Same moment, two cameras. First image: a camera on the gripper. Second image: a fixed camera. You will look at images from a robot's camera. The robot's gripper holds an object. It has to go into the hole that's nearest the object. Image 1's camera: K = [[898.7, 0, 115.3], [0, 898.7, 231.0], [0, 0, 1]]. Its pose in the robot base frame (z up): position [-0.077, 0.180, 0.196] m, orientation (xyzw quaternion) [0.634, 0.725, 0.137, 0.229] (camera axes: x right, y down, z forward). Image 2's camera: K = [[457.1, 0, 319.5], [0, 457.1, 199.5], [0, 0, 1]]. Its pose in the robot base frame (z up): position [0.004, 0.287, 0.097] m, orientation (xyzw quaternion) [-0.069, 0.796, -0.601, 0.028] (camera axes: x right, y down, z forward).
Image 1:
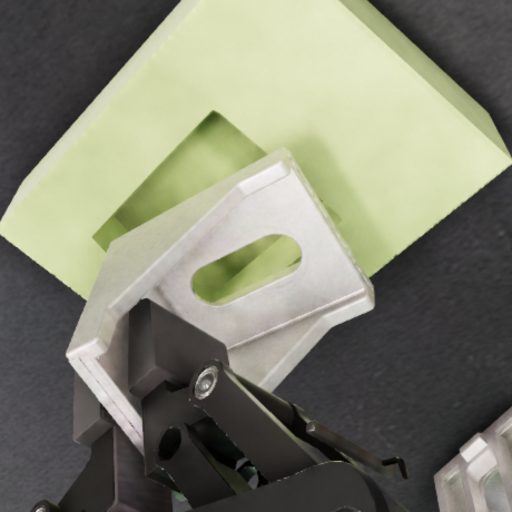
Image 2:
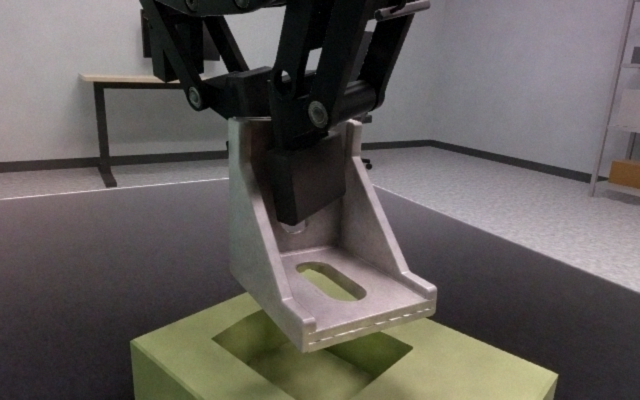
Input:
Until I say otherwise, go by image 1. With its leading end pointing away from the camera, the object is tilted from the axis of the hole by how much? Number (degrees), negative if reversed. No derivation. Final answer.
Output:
1

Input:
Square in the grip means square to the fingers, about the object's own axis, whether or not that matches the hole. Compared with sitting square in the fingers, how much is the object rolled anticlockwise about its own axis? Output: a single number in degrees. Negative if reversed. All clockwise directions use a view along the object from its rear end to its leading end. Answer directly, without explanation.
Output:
-16

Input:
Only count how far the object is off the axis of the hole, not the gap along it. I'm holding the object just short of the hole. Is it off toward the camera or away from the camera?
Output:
It's off toward the camera.

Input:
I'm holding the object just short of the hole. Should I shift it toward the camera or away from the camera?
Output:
I should shift it away from the camera.

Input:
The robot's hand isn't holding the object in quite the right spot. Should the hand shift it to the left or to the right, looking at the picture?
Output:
It should shift it to the left.

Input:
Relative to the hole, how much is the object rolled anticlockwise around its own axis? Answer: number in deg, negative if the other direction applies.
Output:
-16

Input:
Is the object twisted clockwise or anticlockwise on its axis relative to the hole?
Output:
Clockwise
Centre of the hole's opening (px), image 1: (209, 231)
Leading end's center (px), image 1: (237, 259)
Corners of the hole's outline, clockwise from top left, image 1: (214, 108), (343, 219), (205, 337), (83, 242)
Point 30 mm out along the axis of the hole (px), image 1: (198, 309)
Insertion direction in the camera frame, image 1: [0.16, -0.49, 0.86]
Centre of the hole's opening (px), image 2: (308, 341)
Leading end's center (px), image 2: (322, 299)
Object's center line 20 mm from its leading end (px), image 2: (328, 220)
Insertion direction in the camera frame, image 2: [-0.04, 0.96, 0.28]
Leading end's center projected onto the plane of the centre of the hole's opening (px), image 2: (320, 357)
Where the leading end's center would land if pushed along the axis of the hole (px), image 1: (241, 219)
